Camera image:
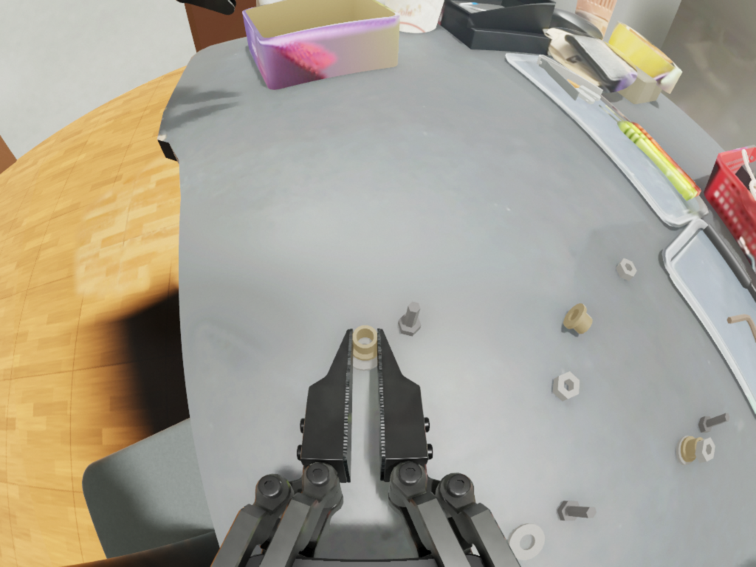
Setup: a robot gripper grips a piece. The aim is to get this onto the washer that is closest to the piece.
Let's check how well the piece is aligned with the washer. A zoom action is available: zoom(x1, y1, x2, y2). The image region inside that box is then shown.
zoom(310, 310, 410, 410)
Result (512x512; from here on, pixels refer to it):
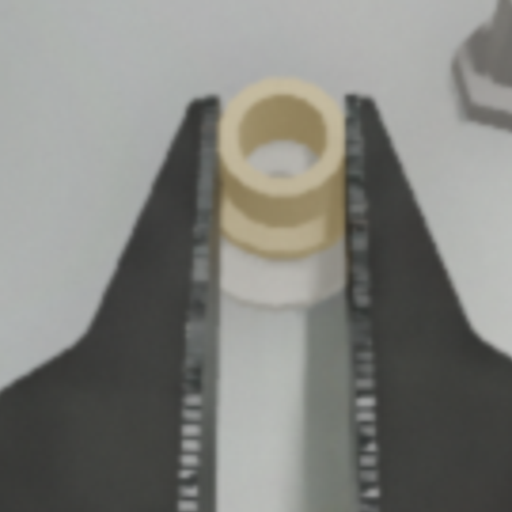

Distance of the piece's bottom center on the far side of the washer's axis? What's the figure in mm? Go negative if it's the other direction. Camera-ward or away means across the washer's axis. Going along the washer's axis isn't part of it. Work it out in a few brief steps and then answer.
Bottom at (283, 179), washer at (276, 211)
Gap along the axis ≈ 1.4 mm
Pushed straight on, it lands at (283, 185)
Its miss has a component of 25.8 px away from the camera
Scale that way ≈ 11.52 px/mm
Offset = 25.8 / 11.52 = 2.2 mm
So: 2.2

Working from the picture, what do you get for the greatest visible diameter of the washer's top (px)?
196

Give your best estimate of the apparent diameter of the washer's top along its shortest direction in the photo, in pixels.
182

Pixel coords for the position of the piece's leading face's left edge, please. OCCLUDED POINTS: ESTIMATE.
(196, 179)

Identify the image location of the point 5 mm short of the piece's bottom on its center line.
(282, 155)

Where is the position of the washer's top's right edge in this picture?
(375, 210)

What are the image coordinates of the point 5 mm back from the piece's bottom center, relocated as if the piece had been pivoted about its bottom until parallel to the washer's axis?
(283, 157)
